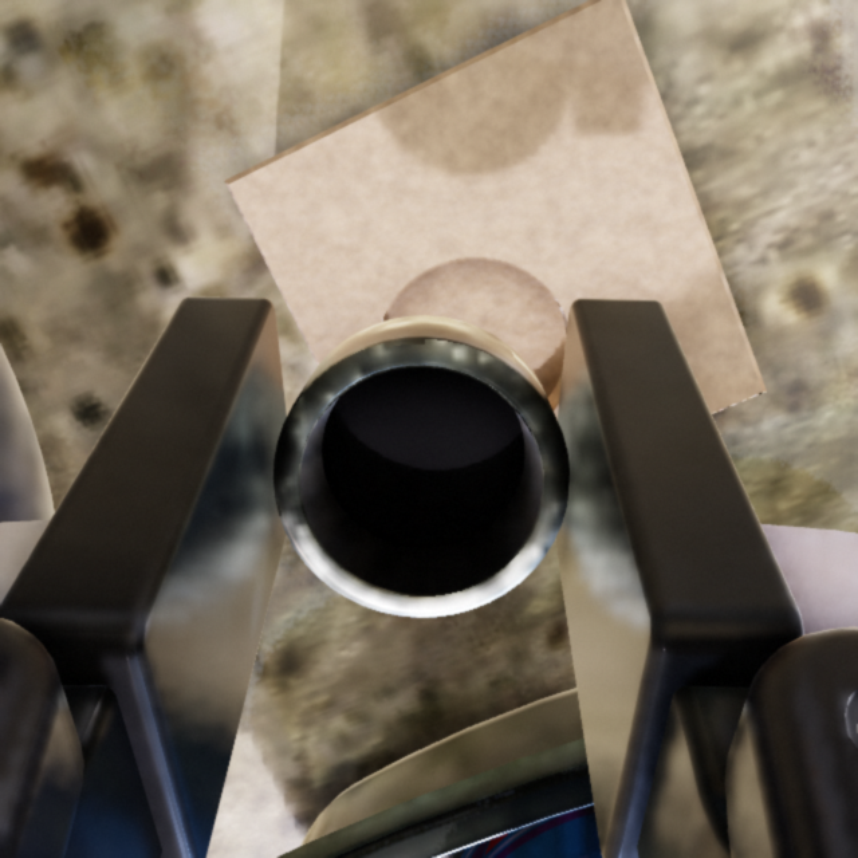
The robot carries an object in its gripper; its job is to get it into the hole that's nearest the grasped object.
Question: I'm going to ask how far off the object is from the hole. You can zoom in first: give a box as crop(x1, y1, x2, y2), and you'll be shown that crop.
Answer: crop(230, 180, 700, 650)
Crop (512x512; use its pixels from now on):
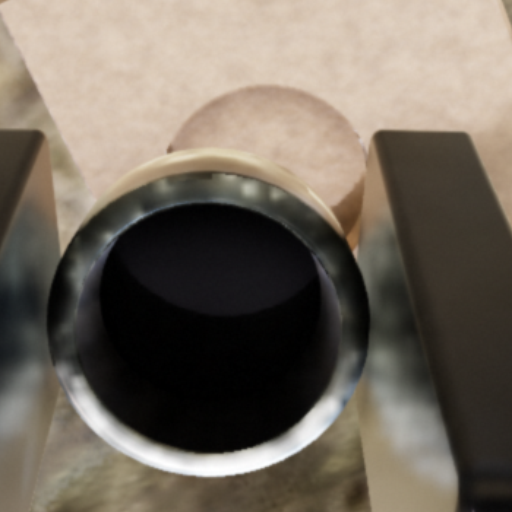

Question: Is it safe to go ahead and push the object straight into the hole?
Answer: Not yet. Shift the object 5.4 mm right and 1.2 mm toward the top of the picture. Then slide it straight in.
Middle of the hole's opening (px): (265, 193)
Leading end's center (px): (210, 288)
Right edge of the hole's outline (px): (373, 193)
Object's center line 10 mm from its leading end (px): (208, 329)
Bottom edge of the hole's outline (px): (264, 295)
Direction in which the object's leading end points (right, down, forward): [0.01, -0.29, 0.96]
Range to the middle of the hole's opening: 11.1 cm
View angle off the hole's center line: 13°
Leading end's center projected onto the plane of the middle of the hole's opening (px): (218, 202)
